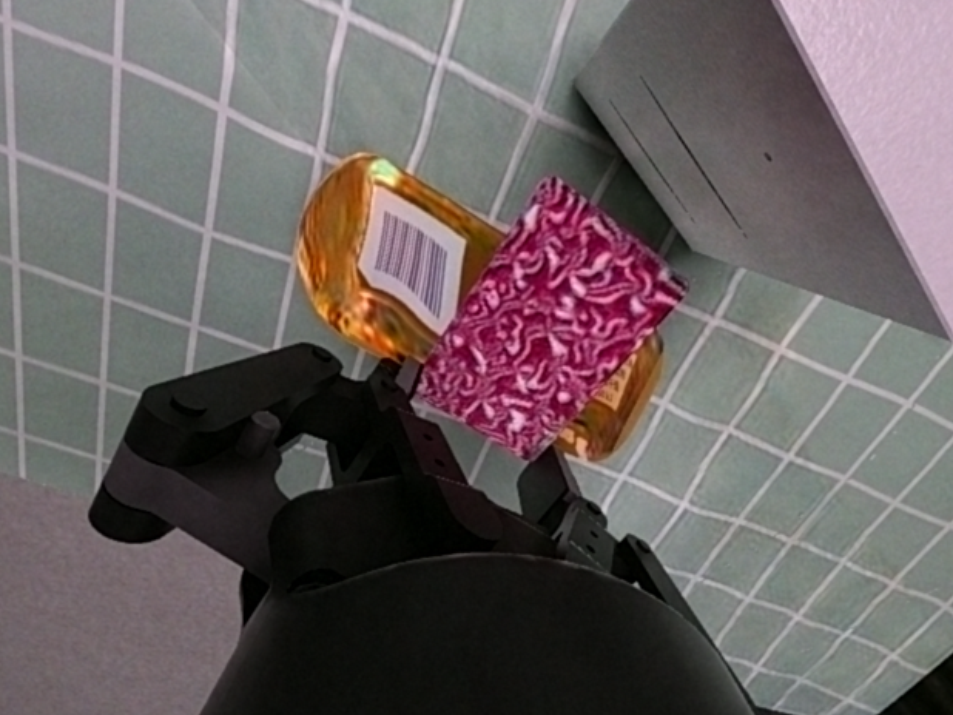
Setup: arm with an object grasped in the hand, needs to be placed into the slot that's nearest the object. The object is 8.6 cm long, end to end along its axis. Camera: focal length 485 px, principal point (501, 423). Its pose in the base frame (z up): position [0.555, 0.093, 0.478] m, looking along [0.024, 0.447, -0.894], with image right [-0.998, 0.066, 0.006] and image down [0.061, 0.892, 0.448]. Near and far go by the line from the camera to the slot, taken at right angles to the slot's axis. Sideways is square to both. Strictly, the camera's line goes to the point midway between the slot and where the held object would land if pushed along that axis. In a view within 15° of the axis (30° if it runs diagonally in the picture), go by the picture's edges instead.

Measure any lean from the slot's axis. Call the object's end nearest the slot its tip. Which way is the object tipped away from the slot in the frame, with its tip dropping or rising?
rising
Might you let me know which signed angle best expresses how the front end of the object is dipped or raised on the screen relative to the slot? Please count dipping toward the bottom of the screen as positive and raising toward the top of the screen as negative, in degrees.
-11°
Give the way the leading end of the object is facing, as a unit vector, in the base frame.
[-0.61, -0.79, 0.12]
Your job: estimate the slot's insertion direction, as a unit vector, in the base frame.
[-0.78, -0.63, 0.00]
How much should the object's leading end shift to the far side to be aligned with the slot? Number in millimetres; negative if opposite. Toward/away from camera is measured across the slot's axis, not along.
1.9
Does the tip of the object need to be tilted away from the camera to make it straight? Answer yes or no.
yes
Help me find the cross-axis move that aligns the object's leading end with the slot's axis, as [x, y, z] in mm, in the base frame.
[-0.1, 0.1, -1.9]
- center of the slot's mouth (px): (696, 163)
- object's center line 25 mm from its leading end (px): (572, 298)
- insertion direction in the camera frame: [0.73, -0.61, -0.30]
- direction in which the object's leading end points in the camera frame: [0.55, -0.69, -0.47]
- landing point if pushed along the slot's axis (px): (699, 162)
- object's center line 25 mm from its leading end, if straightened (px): (560, 288)
